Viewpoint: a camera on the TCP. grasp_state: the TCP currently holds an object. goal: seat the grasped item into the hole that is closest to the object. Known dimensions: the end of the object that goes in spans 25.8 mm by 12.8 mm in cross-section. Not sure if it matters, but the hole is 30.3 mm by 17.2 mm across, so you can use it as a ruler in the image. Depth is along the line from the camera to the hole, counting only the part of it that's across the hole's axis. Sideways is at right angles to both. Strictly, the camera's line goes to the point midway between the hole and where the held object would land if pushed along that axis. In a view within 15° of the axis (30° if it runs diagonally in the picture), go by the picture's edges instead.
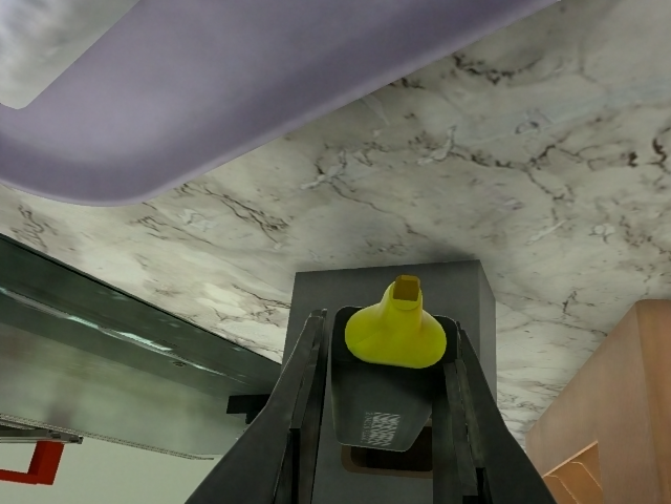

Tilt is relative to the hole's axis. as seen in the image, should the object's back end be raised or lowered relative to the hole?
it should be lowered.
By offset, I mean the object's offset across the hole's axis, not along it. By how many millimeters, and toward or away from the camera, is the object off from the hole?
4.5 mm away from the camera.
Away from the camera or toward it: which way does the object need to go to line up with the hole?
toward
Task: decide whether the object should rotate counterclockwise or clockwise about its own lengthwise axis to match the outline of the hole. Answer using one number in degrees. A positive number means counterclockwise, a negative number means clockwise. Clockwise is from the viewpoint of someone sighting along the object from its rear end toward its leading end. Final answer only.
-1
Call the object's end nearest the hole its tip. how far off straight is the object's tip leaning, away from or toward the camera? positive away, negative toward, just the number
+17°
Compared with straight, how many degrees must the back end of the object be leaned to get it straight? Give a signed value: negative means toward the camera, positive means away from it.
+17°
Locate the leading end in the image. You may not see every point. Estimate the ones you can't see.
(373, 430)
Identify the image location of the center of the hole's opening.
(393, 442)
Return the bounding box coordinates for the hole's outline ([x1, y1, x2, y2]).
[349, 415, 438, 472]
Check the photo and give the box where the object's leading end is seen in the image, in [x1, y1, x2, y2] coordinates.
[335, 409, 410, 452]
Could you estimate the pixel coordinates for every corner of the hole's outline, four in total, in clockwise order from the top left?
(354, 415), (438, 418), (437, 472), (349, 466)
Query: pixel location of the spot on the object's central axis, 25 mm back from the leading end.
(379, 406)
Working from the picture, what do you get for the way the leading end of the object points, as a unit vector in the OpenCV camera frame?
[-0.01, 0.54, 0.84]
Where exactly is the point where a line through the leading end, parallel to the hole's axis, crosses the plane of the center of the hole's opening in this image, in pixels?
(382, 436)
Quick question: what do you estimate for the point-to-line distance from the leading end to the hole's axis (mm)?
4.5
